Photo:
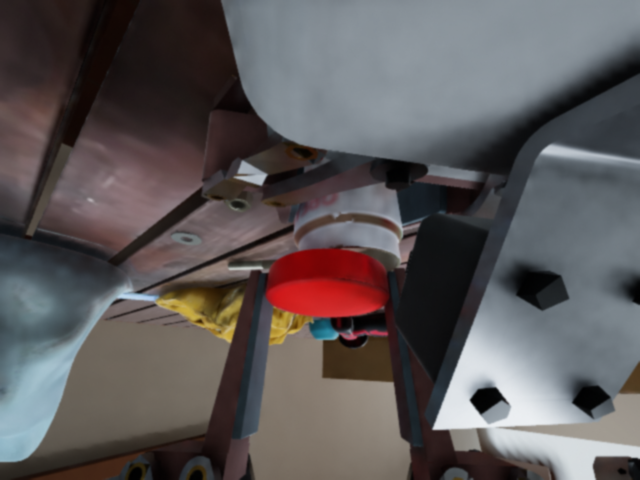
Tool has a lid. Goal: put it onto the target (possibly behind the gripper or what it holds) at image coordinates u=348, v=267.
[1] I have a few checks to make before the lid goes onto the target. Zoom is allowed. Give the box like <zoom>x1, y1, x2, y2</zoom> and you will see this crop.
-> <zoom>240, 150, 470, 380</zoom>
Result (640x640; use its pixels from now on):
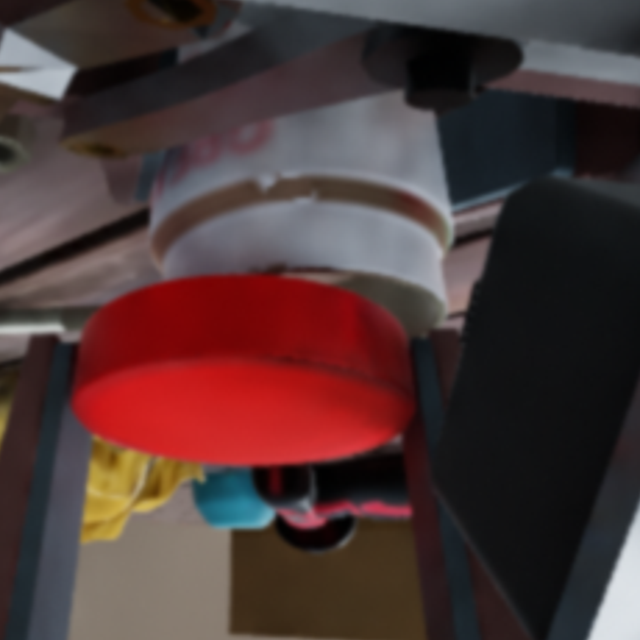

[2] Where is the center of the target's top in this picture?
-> [302, 327]

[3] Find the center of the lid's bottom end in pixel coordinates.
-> [242, 352]

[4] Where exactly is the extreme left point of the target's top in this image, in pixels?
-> [163, 331]

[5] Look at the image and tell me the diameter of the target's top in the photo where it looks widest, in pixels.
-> 286

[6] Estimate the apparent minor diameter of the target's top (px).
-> 97

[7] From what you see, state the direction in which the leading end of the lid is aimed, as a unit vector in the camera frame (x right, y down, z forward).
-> [0.02, -0.85, 0.53]

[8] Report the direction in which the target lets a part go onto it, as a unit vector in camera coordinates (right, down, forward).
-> [0.00, -0.90, 0.44]

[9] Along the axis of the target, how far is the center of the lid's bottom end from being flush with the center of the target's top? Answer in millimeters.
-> 5.5 mm

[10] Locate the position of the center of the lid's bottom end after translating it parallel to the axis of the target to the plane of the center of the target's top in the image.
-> [242, 322]

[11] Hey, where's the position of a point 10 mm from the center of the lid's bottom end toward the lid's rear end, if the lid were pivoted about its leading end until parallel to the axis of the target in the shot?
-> [243, 409]

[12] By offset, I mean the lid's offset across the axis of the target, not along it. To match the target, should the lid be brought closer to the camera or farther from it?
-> Farther

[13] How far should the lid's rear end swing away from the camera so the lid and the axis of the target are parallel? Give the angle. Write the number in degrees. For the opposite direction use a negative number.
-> 6

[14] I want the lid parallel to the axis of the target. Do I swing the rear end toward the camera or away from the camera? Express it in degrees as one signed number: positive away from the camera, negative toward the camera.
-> 6

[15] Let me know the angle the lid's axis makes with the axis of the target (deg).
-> 6
